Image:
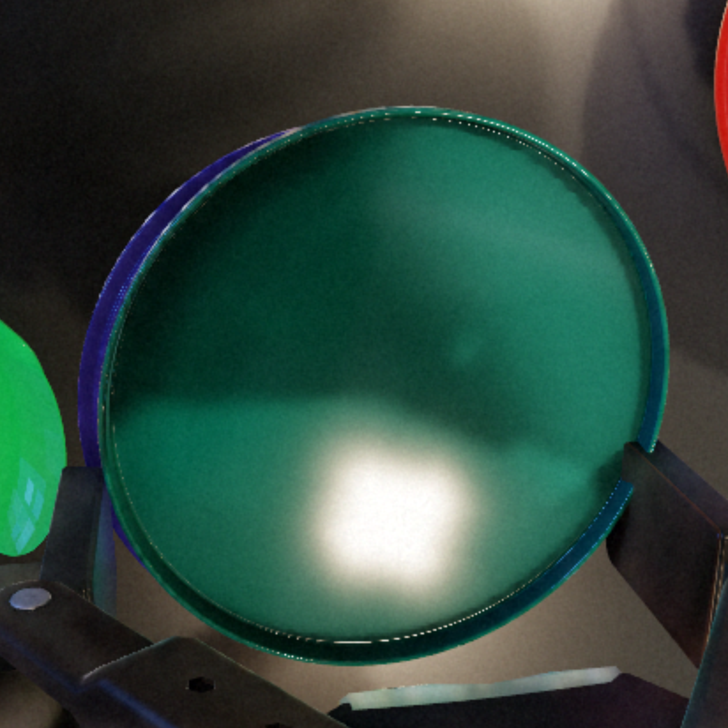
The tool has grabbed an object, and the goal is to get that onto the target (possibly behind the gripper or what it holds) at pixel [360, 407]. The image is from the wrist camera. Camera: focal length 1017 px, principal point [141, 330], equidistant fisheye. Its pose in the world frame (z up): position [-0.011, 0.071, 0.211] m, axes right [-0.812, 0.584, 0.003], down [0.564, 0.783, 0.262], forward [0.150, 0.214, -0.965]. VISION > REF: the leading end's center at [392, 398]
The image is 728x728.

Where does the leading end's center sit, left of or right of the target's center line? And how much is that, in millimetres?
right, 4.0 mm

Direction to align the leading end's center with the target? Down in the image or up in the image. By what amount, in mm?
down, 2.8 mm

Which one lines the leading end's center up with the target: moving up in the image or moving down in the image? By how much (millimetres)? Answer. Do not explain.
down, 2.8 mm

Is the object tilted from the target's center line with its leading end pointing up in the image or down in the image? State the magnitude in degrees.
up, 1.0°

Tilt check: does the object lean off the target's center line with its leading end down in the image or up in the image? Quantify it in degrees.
up, 1.0°

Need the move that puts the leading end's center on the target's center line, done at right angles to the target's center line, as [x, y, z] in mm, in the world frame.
[4.9, 0.0, 0.0]

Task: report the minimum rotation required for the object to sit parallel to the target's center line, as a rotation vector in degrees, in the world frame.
[0, -1, 0]

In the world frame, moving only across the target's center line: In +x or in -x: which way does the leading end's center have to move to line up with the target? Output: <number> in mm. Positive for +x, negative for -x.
4.9

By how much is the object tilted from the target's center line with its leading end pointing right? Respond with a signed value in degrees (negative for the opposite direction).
0.8
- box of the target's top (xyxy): [80, 123, 615, 646]
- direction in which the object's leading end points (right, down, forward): [0.01, -0.28, 0.96]
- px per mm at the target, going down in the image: 6.0
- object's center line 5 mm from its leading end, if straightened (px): [400, 408]
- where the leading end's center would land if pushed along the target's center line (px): [386, 390]
